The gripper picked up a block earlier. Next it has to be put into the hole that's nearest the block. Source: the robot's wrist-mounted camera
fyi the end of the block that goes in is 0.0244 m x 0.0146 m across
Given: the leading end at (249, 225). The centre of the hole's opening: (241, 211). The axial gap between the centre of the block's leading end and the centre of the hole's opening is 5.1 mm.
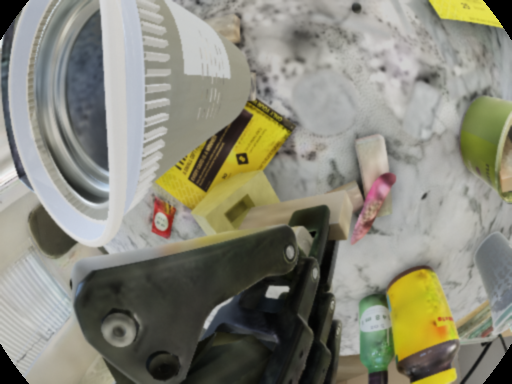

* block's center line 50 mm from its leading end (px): (307, 219)
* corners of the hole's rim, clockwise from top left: (223, 213), (247, 193), (257, 209), (234, 229)
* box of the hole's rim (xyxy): [223, 193, 257, 229]
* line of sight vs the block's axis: 43.7°
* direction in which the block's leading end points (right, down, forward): [-0.71, 0.18, 0.68]
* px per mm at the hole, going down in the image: 1.3
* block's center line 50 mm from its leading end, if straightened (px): (296, 235)
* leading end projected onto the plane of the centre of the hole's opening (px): (245, 224)
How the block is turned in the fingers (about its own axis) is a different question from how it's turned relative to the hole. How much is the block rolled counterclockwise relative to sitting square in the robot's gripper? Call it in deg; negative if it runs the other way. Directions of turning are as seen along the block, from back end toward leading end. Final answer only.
+7.2
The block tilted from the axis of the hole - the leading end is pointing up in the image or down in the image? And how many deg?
down, 11.9°
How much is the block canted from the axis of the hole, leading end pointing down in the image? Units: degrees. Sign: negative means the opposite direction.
+11.9
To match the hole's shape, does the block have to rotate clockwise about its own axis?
yes
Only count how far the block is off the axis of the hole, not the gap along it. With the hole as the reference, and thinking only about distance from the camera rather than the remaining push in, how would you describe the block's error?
Further from the camera than the target
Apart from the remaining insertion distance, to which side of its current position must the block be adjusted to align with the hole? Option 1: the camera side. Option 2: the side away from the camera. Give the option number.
1
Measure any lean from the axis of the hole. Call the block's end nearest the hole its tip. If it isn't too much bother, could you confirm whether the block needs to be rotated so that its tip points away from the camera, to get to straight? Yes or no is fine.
Yes
